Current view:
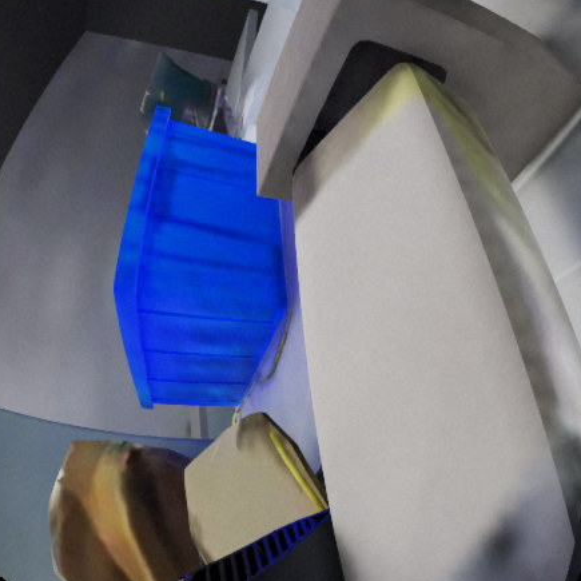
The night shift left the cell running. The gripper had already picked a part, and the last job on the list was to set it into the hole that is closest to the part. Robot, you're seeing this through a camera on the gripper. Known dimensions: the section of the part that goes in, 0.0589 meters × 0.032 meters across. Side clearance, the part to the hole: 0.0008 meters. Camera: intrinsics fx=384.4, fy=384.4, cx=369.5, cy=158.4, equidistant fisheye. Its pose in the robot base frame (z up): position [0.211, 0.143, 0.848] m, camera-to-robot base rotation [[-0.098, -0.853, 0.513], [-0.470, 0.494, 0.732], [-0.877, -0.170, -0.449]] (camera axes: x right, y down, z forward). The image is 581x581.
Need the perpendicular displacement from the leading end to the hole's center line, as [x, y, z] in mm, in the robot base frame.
[-0.4, 1.4, 2.7]
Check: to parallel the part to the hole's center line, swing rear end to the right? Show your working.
Leading end at x=376, y=134
50 mm back along its center line: x=413, y=276
If it were straight, that would be at x=420, y=271
The difference has a component of 8.8 px to the left
At about 4.06 px/mm, that's 8.8 / 4.06 = 2.2 mm
Its rear end leans asin(2.2 / 50) = 3° that way, so its leading end points to the right
So: Yes
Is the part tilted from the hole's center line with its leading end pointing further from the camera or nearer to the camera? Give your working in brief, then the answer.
Leading end at x=376, y=134
50 mm back along its center line: x=413, y=276
If it were straight, that would be at x=420, y=271
The difference has a component of 2.2 px further from the camera
At about 1.62 px/mm, that's 2.2 / 1.62 = 1.4 mm
Its rear end leans asin(1.4 / 50) = 2° that way, so its leading end points nearer to the camera
So: Nearer
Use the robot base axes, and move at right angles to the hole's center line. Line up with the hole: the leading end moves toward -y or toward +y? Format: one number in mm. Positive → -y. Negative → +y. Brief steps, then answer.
Move to the right ≈ -3.0 mm, along [0.15, -0.61, -0.77]
Move further from the camera ≈ -0.6 mm, along [-0.19, 0.75, -0.63]
y: -3.0 × -0.61 + -0.6 × 0.75 = 1.4 mm
So: -1.4
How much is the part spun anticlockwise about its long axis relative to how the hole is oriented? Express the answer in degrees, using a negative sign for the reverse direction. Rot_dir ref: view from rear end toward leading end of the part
-15
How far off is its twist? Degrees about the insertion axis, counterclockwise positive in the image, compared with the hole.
-15
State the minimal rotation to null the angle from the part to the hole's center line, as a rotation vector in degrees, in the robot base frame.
[0, -1, 3]
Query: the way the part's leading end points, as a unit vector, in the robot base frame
[0.98, 0.19, -0.02]
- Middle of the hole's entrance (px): x=364, y=128
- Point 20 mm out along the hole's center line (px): x=378, y=172
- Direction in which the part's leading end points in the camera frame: [-0.17, -0.74, 0.65]
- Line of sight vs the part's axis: 46 degrees
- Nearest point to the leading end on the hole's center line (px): x=367, y=136
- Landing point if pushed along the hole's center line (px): x=373, y=126
